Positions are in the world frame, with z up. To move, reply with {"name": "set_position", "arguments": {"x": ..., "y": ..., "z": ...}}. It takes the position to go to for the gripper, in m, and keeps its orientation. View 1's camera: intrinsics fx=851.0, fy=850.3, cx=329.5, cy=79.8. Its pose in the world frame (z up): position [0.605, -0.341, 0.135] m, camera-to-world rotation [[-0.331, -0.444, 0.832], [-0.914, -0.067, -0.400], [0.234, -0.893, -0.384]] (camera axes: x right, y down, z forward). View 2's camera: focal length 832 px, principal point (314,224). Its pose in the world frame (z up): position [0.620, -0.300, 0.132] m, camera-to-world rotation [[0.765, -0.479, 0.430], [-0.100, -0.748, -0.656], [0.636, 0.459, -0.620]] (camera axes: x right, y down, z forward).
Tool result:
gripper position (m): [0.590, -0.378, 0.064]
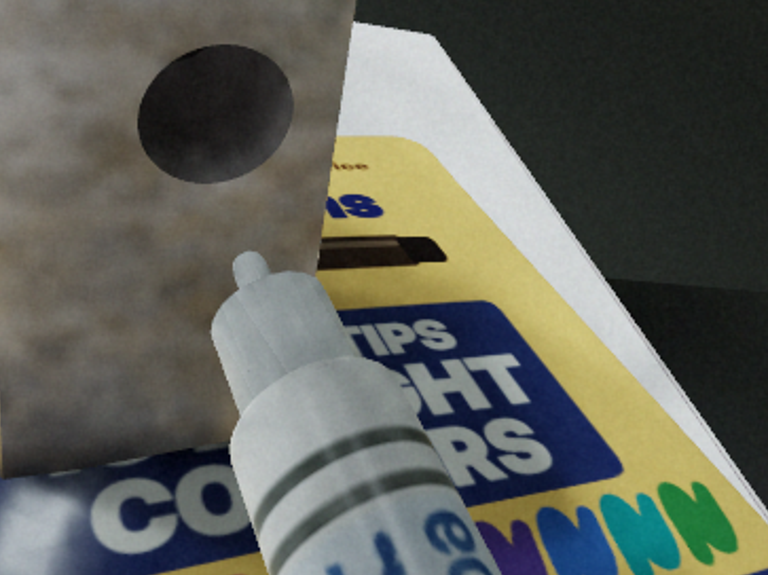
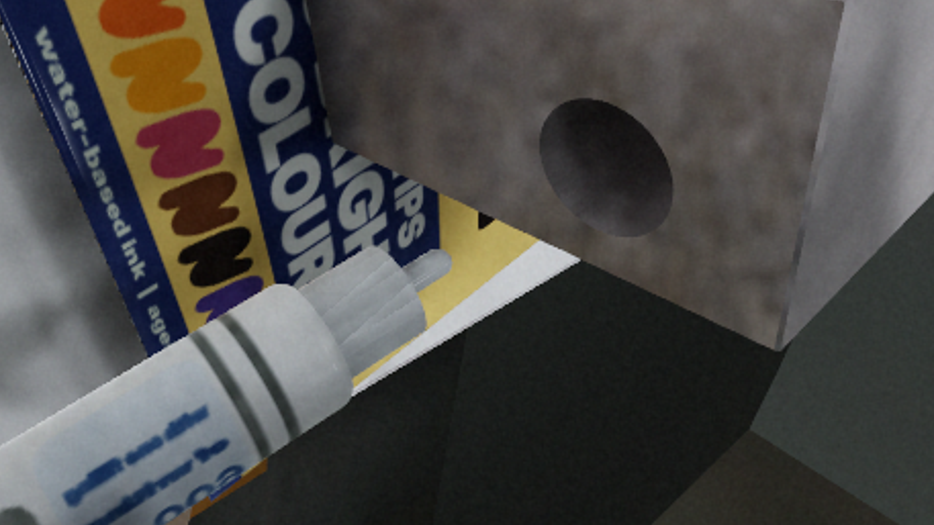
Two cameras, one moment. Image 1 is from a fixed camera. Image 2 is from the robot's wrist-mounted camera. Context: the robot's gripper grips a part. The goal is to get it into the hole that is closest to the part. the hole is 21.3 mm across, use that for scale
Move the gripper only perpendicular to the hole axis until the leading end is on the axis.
{"name": "set_position", "arguments": {"x": 0.590, "y": -0.382, "z": 0.064}}
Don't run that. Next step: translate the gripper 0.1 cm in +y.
{"name": "set_position", "arguments": {"x": 0.590, "y": -0.377, "z": 0.064}}
